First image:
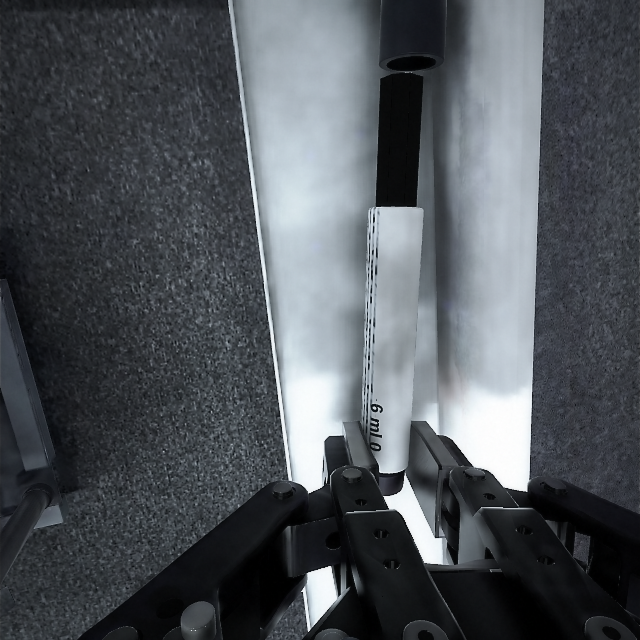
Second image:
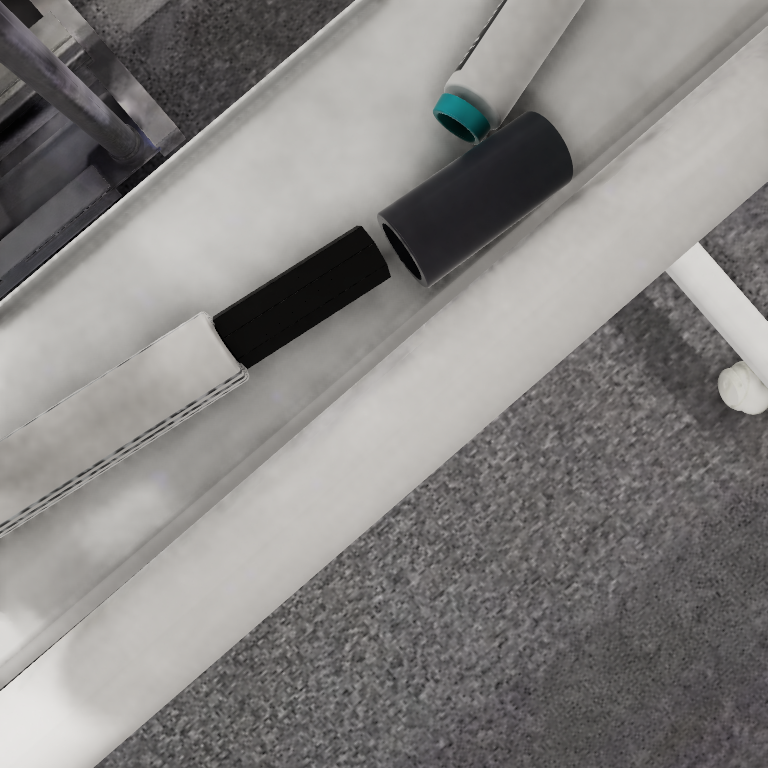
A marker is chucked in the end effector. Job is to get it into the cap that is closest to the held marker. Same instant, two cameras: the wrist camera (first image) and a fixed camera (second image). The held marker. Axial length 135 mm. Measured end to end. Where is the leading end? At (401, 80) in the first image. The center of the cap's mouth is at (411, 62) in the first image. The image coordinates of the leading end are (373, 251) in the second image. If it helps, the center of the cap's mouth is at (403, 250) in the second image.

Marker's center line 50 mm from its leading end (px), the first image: (394, 244)
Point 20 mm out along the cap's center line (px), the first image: (408, 131)
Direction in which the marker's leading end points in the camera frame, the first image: [0.02, -0.98, -0.18]
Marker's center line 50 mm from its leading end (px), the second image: (182, 373)
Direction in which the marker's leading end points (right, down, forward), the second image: [0.83, -0.55, 0.07]
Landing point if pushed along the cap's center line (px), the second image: (394, 236)
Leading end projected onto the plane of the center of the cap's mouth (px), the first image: (402, 60)
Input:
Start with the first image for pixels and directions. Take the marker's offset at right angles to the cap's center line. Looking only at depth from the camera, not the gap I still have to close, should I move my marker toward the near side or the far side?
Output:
Toward the far side.
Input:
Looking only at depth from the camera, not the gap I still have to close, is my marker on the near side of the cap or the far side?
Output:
It's on the near side.
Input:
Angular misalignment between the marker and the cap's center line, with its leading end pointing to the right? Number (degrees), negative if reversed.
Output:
1
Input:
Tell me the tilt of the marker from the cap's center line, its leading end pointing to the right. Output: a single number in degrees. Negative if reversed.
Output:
1
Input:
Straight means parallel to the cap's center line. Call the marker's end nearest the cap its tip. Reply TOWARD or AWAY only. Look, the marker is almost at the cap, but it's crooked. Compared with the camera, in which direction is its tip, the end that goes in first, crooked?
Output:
AWAY
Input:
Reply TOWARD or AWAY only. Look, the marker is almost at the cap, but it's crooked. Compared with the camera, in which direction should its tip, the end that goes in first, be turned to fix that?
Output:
TOWARD
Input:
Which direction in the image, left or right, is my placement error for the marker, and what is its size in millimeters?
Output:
Left, 2.7 mm
